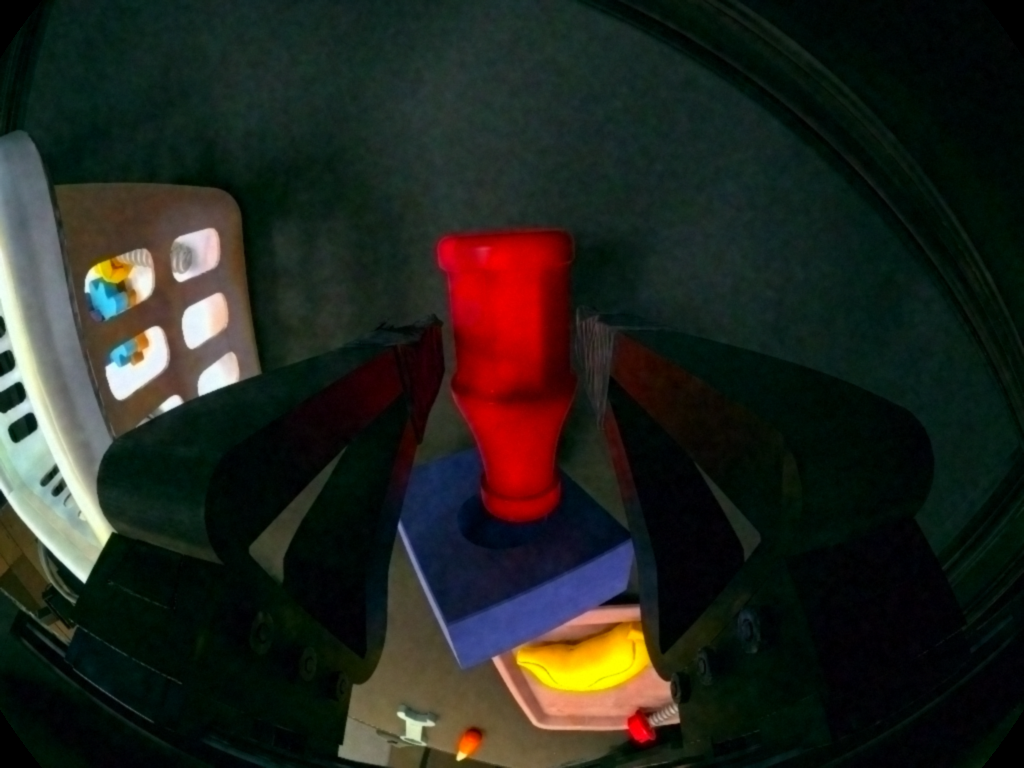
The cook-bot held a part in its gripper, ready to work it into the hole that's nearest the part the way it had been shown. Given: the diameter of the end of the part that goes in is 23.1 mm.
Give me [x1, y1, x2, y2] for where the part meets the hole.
[210, 140, 710, 640]
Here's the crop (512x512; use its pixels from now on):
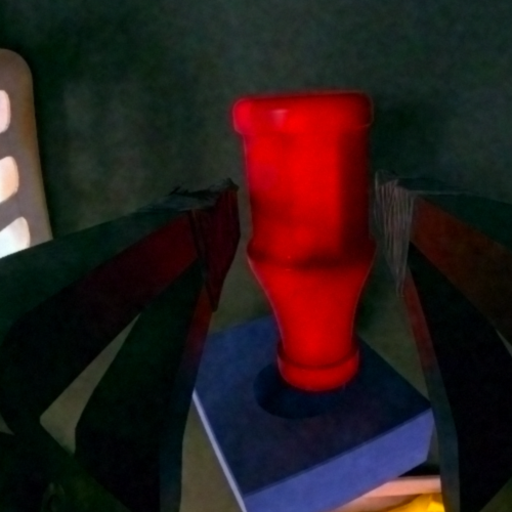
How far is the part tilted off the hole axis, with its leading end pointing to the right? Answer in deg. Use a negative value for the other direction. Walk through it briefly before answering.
Leading end at (318, 366)
50 mm back along its center line: (308, 200)
If it were straight, that would be at (307, 203)
The difference has a component of 2.2 px to the right
At about 4.23 px/mm, that's 2.2 / 4.23 = 0.5 mm
Its tail end leans asin(0.5 / 50) = 1° that way, so its leading end points to the left
So: -1
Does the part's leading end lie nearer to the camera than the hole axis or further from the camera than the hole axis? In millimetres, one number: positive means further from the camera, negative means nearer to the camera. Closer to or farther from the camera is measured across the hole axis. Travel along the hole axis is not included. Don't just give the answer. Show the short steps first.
Leading end at (318, 366), hole at (298, 384)
Gap along the axis ≈ 6.9 mm
Pushed straight in, it lands at (320, 383)
Its miss has a component of 1.0 px nearer to the camera
Scale that way ≈ 2.26 px/mm
Offset = 1.0 / 2.26 = 0.4 mm
So: -0.4
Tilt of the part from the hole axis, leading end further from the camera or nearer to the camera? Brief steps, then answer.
If it were straight, the part would be seen about 49° from end-on
It's seen about 51° from end-on
Its tail end leans 51 - 49 = 2° further from the camera, so its leading end points nearer to the camera
So: nearer
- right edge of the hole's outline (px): (345, 380)
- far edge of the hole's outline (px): (296, 355)
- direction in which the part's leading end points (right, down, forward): [0.06, 0.92, 0.39]
